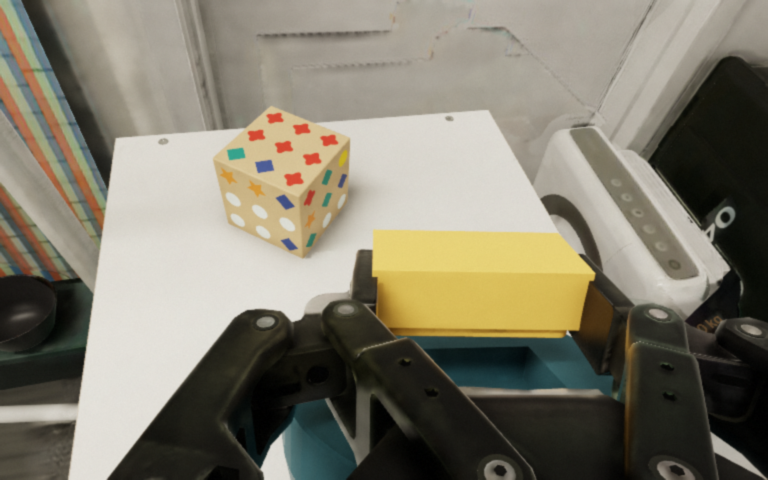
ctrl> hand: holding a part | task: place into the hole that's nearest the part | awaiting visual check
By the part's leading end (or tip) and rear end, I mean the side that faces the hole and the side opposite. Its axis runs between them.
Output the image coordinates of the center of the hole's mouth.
[461, 370]
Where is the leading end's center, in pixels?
[467, 315]
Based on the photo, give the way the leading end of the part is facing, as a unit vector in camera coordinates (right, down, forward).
[-0.02, 0.92, 0.38]
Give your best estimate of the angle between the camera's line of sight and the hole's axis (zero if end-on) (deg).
61.4°
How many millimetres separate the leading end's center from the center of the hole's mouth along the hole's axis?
22 mm
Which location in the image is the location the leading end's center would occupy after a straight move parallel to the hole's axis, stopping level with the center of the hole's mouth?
[461, 373]
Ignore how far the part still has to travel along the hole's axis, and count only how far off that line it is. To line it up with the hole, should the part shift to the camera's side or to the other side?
the other side
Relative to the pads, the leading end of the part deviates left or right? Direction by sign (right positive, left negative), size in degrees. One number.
0.0
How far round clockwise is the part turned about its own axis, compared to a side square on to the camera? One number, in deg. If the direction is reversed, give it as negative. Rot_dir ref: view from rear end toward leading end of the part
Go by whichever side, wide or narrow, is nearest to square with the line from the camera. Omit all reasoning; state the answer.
-12.7
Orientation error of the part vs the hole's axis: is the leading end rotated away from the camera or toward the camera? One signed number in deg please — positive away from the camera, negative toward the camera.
+8.0
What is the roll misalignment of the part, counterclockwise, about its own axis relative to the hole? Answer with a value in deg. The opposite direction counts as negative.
-8.2
